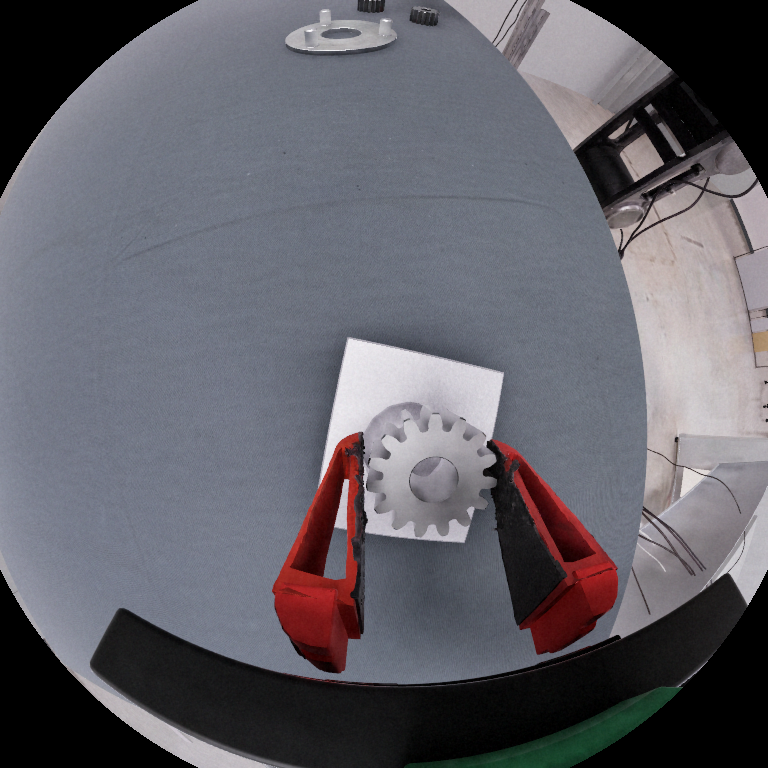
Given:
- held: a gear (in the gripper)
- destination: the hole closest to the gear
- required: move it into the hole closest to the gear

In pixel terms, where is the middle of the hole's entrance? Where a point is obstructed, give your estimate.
(408, 449)
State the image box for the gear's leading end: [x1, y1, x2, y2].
[371, 405, 476, 506]
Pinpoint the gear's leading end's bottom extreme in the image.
(423, 507)
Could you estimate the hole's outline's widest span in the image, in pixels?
95
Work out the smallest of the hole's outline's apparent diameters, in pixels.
90
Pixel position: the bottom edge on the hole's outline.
(408, 494)
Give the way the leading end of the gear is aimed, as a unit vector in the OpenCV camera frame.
[0.02, -0.02, 1.00]
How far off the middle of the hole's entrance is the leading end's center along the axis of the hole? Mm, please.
Unclear from nearly end-on: probably 16 to 31 mm. A look from the side would settle it.
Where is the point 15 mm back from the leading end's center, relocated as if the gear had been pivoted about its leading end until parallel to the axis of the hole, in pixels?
(434, 467)
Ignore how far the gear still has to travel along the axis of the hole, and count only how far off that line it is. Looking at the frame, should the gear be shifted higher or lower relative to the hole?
Lower
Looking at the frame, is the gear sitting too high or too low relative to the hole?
Too high
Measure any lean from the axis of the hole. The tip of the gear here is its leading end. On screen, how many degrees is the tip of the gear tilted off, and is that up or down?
3°, up
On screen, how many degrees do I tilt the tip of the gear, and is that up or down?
3°, down
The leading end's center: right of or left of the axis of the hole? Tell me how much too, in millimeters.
2 mm right
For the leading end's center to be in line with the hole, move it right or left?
Left
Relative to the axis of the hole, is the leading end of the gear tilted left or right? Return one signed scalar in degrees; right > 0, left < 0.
6
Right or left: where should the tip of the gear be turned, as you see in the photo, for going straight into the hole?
left
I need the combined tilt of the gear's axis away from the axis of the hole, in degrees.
7
